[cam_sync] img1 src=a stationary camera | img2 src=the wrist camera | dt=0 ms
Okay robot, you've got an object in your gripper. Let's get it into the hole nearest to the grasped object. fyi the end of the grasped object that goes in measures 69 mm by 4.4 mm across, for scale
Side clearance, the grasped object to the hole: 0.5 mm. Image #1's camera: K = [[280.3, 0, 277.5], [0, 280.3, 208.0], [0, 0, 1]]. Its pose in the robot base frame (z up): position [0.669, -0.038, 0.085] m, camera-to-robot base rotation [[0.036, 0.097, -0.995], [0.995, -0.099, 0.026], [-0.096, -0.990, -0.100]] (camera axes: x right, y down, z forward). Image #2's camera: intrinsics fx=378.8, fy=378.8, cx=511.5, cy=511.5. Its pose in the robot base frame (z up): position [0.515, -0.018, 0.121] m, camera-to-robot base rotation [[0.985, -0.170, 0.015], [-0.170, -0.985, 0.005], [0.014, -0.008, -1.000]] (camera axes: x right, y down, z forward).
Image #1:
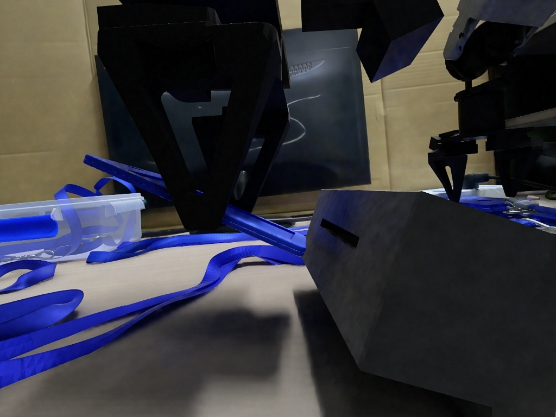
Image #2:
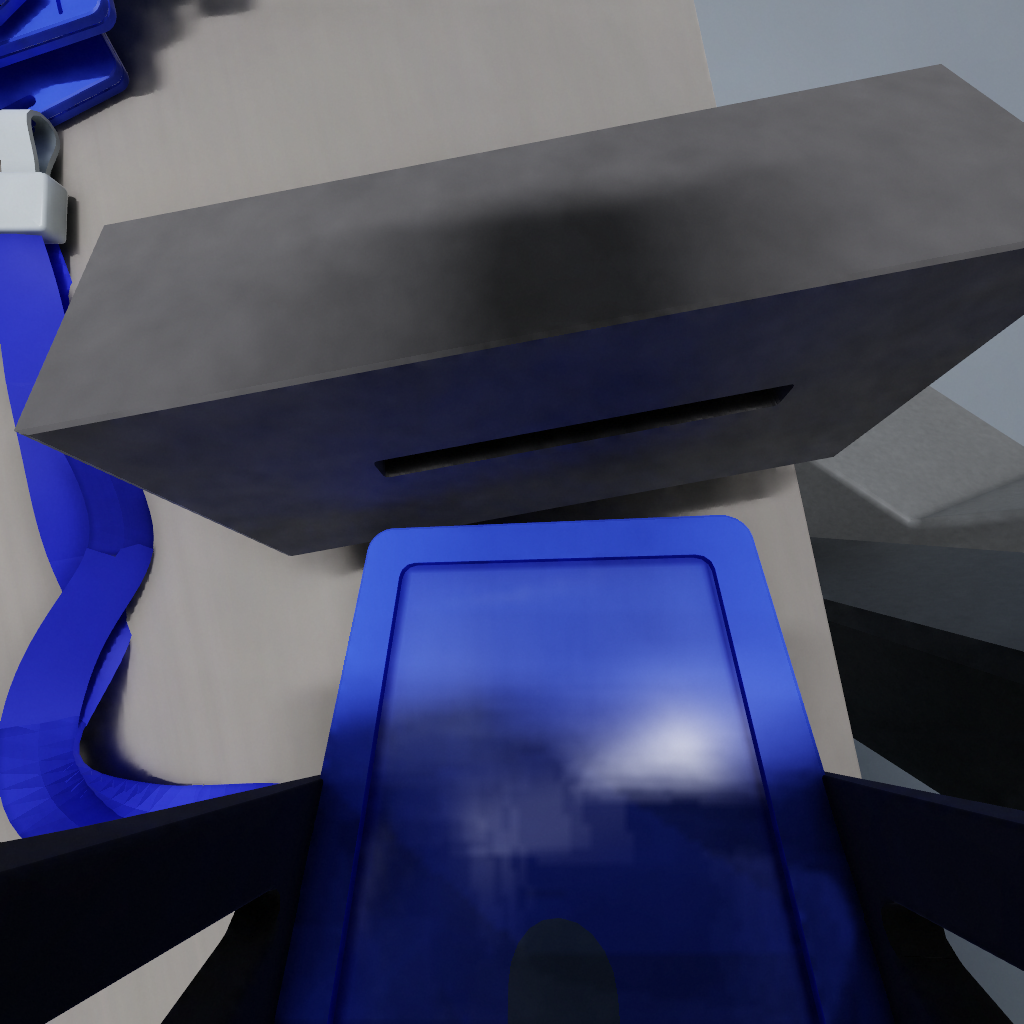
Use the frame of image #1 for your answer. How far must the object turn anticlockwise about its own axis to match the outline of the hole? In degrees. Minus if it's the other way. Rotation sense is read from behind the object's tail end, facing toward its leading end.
-2
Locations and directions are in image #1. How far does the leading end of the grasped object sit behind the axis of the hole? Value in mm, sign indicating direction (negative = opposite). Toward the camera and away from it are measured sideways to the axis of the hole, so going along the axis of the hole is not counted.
9
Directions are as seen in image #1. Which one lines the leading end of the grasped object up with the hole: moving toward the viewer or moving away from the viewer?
toward
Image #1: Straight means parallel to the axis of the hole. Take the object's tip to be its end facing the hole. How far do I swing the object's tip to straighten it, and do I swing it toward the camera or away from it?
9°, away from the camera
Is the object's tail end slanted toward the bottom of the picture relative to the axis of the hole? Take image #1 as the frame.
no
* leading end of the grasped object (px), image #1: x=305, y=245
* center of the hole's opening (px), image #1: x=334, y=230
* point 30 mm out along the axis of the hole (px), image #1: x=278, y=212
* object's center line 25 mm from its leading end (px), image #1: x=262, y=226
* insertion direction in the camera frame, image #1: [0.95, 0.30, 0.06]
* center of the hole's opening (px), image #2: x=581, y=432
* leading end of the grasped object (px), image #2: x=548, y=525
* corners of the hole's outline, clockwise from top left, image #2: x=372, y=462, x=796, y=383, x=777, y=405, x=385, y=478
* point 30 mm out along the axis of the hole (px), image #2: x=632, y=611
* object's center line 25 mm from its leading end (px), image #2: x=552, y=667
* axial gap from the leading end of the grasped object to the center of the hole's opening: 11 mm
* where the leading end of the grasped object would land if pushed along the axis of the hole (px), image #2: x=537, y=476
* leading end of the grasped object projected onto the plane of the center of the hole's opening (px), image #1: x=323, y=250
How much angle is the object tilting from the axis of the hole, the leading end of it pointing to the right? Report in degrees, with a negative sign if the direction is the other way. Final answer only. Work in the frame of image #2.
9
